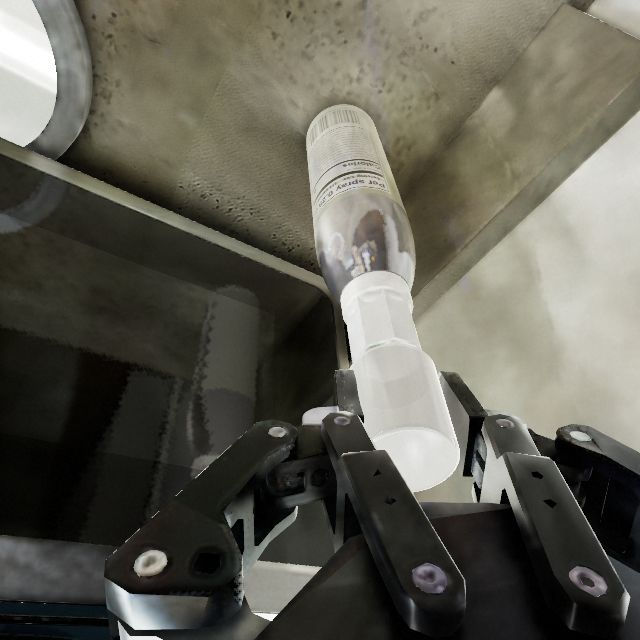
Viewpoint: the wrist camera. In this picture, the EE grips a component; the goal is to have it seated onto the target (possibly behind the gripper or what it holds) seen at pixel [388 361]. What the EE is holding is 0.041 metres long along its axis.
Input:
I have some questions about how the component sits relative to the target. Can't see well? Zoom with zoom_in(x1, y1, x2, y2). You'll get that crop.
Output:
zoom_in(300, 280, 560, 540)
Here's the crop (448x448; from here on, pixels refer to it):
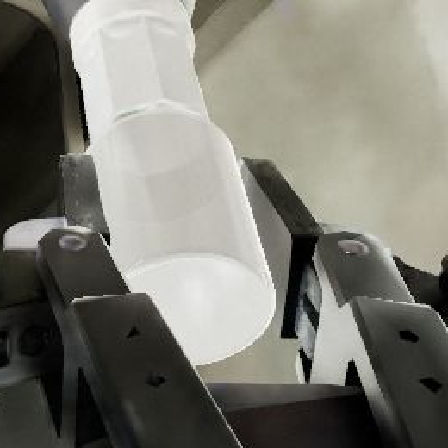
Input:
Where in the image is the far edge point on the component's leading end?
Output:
x=168, y=224
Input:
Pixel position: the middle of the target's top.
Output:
x=152, y=140
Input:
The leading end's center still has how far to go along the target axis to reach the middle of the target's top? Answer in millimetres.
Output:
7.8 mm
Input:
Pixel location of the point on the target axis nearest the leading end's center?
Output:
x=158, y=166
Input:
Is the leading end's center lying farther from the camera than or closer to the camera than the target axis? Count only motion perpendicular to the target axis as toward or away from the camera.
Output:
farther
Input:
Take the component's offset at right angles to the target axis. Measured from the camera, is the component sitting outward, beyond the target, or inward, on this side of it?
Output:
Outward
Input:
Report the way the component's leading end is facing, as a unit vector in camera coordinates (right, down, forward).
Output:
[0.00, -0.55, 0.83]
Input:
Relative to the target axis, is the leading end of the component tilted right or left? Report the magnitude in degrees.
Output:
0 degrees
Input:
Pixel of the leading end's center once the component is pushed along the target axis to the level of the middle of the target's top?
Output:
x=151, y=144
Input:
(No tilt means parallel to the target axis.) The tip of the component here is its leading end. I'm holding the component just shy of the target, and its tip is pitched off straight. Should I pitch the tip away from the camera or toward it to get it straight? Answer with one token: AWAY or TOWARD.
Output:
TOWARD
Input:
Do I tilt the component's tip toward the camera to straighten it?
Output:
Yes.
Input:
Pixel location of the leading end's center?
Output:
x=157, y=170
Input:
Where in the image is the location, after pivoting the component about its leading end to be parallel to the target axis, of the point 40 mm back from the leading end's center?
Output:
x=193, y=336
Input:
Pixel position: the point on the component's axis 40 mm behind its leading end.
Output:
x=187, y=311
